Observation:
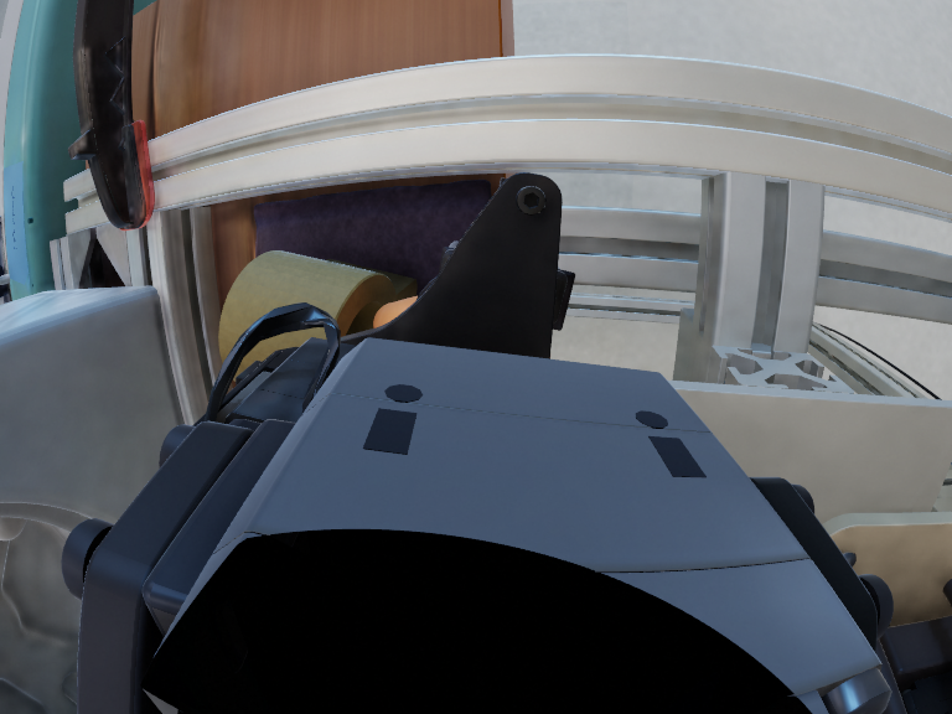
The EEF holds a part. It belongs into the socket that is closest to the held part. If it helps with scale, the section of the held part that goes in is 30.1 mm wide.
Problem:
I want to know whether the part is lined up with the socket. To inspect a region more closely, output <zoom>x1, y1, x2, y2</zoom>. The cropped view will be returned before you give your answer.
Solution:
<zoom>220, 180, 540, 500</zoom>
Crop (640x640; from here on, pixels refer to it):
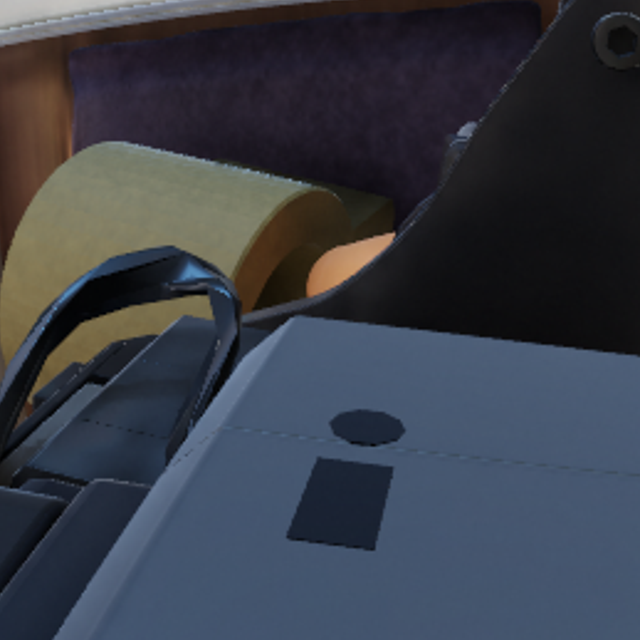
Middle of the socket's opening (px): [289, 341]
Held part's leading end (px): [313, 280]
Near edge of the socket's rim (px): [245, 331]
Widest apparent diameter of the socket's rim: 200 px
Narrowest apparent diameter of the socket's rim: 82 px
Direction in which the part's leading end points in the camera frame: [-0.93, -0.24, 0.29]
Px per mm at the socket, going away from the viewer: 2.3
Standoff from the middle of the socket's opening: 4.8 mm
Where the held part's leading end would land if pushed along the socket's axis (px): [289, 273]
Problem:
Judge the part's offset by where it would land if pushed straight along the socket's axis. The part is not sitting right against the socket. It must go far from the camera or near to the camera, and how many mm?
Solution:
Far from the camera, by 8.0 mm.
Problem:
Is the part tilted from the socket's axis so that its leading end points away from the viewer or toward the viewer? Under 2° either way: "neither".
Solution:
Away
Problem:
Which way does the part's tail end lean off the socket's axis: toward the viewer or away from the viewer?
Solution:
Toward
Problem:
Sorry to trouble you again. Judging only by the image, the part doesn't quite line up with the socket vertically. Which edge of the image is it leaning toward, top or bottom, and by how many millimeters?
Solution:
Top, 11.3 mm
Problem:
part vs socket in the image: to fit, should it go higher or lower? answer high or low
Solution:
low
